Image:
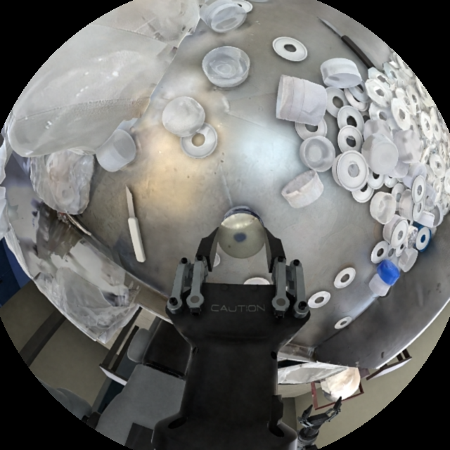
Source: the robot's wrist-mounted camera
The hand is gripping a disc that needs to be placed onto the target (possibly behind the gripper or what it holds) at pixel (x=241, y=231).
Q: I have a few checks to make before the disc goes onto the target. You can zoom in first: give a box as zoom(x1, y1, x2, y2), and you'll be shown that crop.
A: zoom(190, 180, 290, 280)
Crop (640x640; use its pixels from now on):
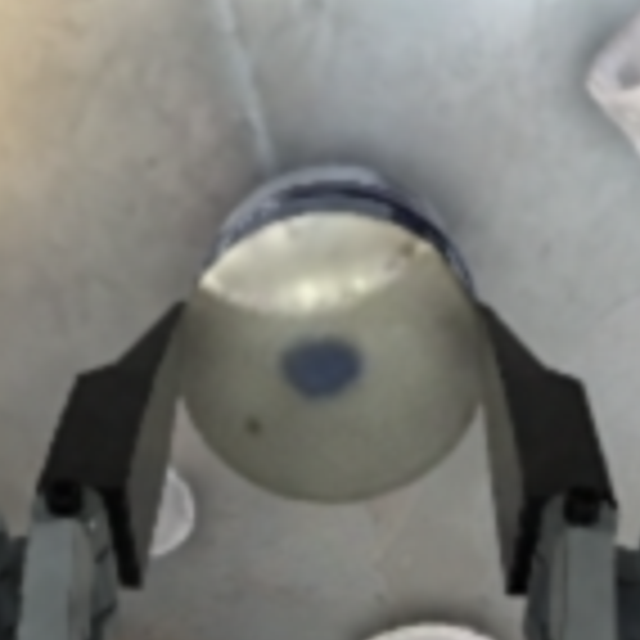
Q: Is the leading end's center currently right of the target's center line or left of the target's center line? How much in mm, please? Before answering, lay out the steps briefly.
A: Leading end at [331, 363], target at [333, 331]
Gap along the axis ≈ 28.4 mm
Pushed straight on, it lands at [333, 304]
Its miss has a component of 1.3 px left
Scale that way ≈ 4.76 px/mm
Offset = 1.3 / 4.76 = 0.3 mm
Final answer: 0.3 mm left
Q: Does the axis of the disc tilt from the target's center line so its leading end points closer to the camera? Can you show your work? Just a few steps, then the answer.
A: If it were straight, the disc would be seen about 25° from end-on
It's seen about 22° from end-on
Its back end leans 25 - 22 = 3° closer to the camera, so its leading end points farther from the camera
Final answer: No
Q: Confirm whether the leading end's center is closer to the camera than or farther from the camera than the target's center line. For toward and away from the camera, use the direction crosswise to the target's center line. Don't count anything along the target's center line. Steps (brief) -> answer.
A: Leading end at [331, 363], target at [333, 331]
Gap along the axis ≈ 28.4 mm
Pushed straight on, it lands at [333, 304]
Its miss has a component of 26.5 px closer to the camera
Scale that way ≈ 4.39 px/mm
Offset = 26.5 / 4.39 = 6.0 mm
Final answer: Closer
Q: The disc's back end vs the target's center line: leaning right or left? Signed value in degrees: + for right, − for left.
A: 0
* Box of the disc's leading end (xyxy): [177, 212, 486, 498]
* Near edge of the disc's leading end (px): [334, 211]
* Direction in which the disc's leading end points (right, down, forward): [0.11, -0.31, 0.95]
